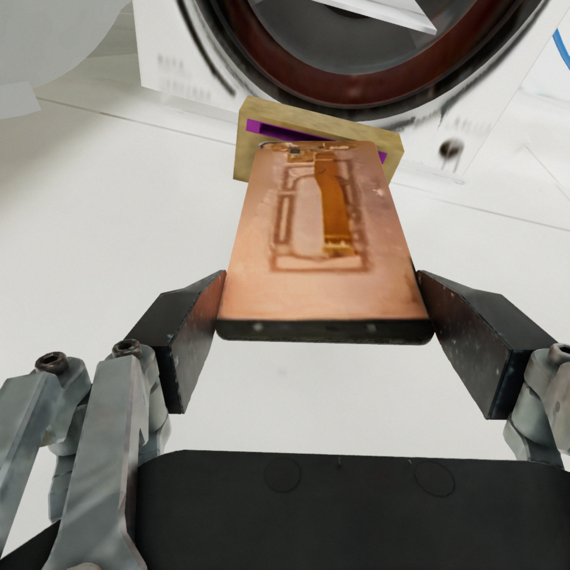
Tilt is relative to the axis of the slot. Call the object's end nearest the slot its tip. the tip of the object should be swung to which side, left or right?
right
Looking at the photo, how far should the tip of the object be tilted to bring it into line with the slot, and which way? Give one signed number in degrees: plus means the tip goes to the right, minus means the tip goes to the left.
4°
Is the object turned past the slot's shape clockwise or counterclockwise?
counterclockwise
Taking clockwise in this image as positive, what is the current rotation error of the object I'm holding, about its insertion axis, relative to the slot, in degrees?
-12°
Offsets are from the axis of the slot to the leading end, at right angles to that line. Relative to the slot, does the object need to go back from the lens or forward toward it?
Back from the lens, 2.6 mm.
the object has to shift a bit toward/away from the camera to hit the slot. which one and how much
away, 2.6 mm
